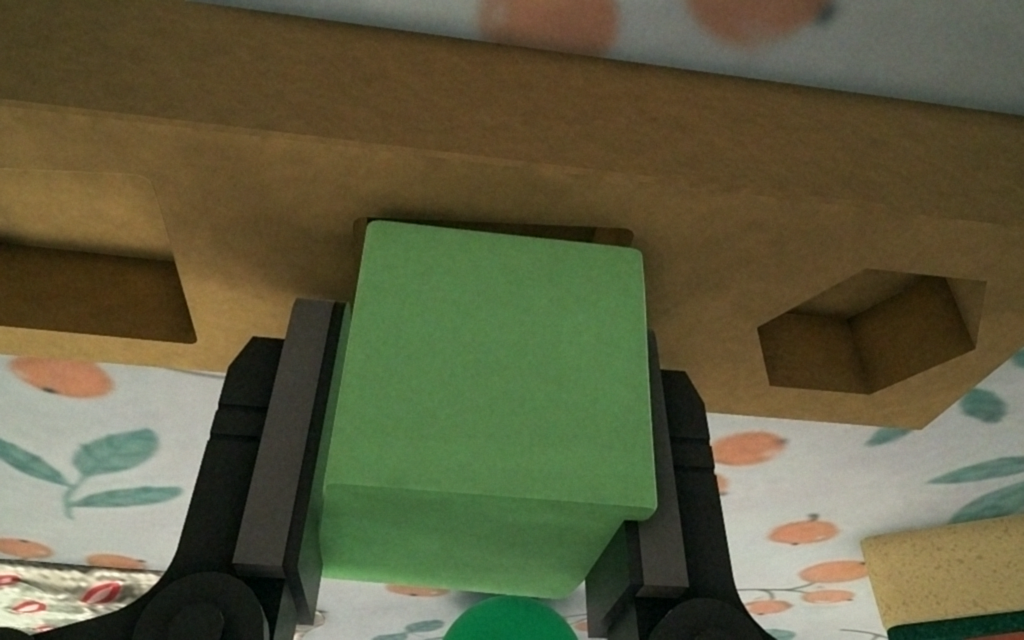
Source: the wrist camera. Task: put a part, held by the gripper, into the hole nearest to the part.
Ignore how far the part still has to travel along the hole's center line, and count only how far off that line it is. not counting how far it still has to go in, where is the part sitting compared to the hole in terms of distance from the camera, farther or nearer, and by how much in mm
nearer, 1.7 mm

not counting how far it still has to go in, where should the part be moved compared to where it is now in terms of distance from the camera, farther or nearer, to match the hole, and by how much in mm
farther, 1.7 mm

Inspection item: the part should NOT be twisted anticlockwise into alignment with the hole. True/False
False

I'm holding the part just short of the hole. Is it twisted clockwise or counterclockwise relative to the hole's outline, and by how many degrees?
Clockwise, 5 degrees.

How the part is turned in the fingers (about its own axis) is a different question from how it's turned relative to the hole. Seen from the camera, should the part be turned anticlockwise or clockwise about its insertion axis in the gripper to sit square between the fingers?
Anticlockwise
